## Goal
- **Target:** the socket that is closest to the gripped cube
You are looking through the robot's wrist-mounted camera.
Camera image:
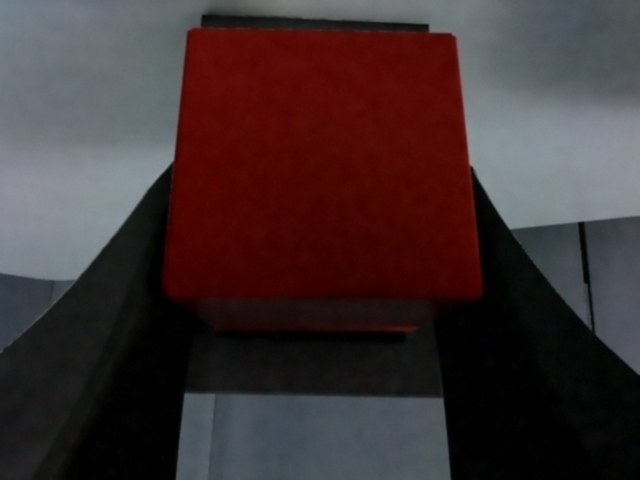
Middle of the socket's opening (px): [313, 246]
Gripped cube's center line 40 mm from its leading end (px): [320, 171]
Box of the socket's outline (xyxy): [214, 158, 405, 342]
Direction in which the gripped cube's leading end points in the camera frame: [-0.03, 0.30, 0.95]

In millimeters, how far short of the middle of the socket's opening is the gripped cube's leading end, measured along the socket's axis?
Unclear when looking along the axis: probably 5 to 19 mm. A look from the side would settle it.
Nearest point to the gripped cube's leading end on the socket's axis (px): [313, 239]

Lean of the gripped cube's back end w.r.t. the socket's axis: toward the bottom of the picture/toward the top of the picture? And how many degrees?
Up, 3.8°

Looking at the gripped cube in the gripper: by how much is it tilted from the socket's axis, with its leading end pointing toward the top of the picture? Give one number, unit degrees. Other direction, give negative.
-3.8

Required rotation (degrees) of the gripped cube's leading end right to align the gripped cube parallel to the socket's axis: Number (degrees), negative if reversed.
-0.4

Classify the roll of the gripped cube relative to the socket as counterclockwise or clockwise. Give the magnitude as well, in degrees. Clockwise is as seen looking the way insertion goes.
Counterclockwise, 1.2°

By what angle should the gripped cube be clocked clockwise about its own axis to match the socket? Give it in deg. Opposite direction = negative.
+1.2

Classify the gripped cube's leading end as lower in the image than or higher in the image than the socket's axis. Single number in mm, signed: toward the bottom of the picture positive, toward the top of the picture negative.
-0.8

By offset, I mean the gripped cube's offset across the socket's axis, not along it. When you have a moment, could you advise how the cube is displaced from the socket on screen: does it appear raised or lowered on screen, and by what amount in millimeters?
Raised, 0.8 mm
